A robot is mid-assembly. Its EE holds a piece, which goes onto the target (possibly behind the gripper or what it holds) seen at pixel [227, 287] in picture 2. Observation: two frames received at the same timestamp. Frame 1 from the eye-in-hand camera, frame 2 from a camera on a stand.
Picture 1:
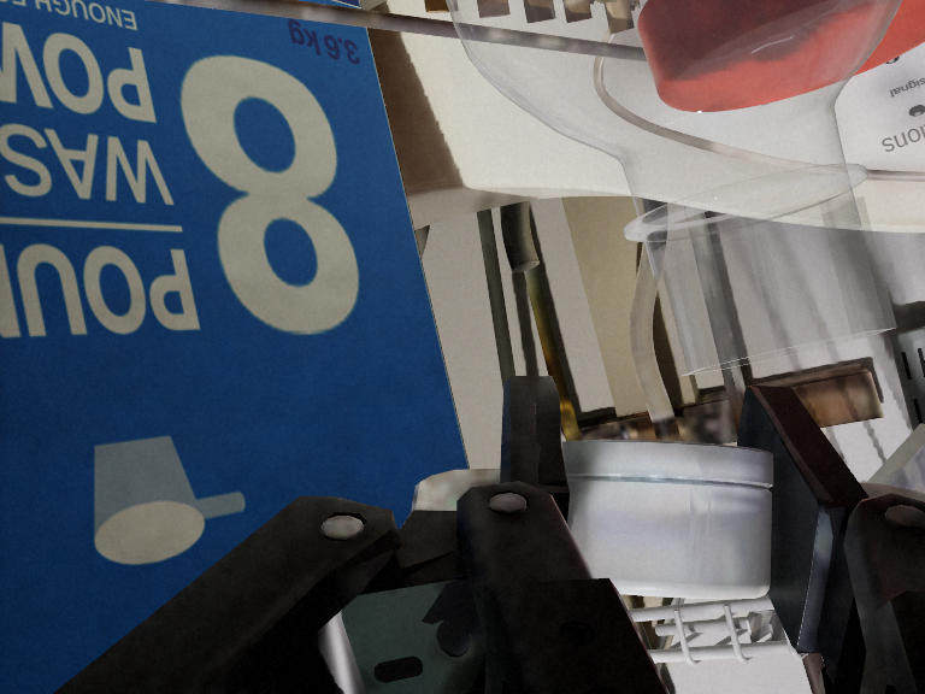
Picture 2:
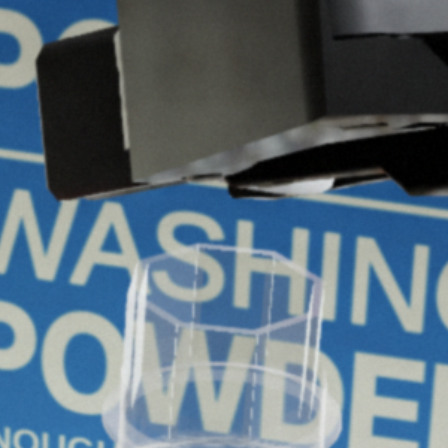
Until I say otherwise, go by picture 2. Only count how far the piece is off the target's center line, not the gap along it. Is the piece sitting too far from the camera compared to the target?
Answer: Yes

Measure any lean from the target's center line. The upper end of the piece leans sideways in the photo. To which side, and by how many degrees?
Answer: Right, 13.1°

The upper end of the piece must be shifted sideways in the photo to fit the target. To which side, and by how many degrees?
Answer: Left, 13.1°

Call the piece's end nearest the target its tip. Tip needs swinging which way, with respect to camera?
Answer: Away from the camera.

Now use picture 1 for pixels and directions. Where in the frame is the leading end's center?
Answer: (659, 449)

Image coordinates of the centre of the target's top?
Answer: (783, 353)

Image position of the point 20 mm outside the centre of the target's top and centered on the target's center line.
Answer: (822, 512)

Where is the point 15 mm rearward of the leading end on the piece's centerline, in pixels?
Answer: (656, 558)

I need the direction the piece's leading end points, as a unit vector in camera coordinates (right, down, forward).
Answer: [0.05, -0.99, 0.16]

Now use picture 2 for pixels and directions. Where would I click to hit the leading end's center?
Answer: (219, 149)

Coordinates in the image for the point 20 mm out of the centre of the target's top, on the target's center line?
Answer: (238, 146)

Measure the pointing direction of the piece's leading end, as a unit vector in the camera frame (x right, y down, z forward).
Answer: [-0.30, 0.91, 0.29]

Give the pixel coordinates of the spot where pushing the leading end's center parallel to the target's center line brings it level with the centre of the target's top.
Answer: (215, 208)

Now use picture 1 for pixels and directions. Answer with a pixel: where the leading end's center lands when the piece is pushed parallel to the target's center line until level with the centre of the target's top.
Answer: (644, 388)
